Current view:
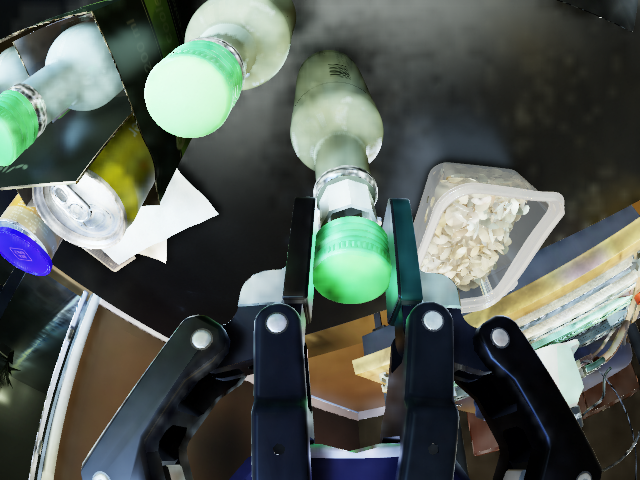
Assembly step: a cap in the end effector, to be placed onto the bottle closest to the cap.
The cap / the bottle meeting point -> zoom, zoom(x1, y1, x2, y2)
zoom(280, 180, 420, 320)
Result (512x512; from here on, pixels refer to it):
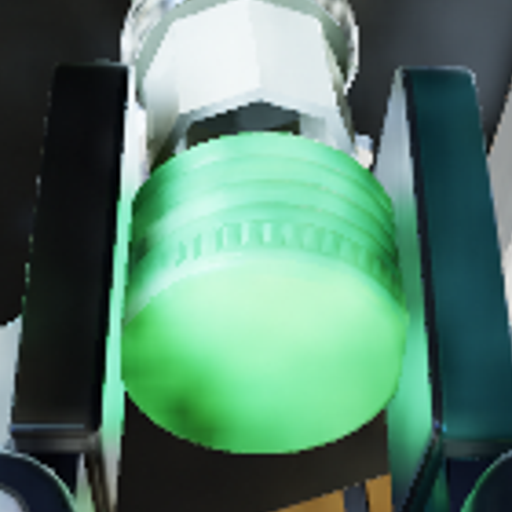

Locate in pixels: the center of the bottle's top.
(254, 169)

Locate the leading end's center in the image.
(259, 233)

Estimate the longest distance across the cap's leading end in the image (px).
271 px

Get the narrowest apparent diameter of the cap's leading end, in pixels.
204 px

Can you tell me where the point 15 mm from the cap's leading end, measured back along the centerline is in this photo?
(264, 350)

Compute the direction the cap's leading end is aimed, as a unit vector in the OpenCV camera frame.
[0.04, -0.65, 0.76]

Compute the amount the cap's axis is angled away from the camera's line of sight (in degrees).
41°

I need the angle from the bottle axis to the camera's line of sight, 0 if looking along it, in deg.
45°

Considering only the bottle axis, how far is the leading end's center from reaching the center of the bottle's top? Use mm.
7 mm

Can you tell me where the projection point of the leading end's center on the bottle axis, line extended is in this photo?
(261, 219)

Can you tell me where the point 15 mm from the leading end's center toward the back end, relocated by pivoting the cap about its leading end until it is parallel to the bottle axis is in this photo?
(275, 362)

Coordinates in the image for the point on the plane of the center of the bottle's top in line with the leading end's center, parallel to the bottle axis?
(253, 183)

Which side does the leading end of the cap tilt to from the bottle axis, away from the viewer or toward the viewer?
Away

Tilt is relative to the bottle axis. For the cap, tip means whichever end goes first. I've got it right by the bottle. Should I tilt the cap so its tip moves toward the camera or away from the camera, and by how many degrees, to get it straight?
Tip toward the camera, 7°

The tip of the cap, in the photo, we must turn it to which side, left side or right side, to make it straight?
left

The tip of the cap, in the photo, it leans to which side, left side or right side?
right

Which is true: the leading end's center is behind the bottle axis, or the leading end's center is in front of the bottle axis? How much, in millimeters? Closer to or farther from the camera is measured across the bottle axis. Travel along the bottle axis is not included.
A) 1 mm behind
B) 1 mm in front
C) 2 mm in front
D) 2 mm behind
D

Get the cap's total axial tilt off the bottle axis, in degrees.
7°
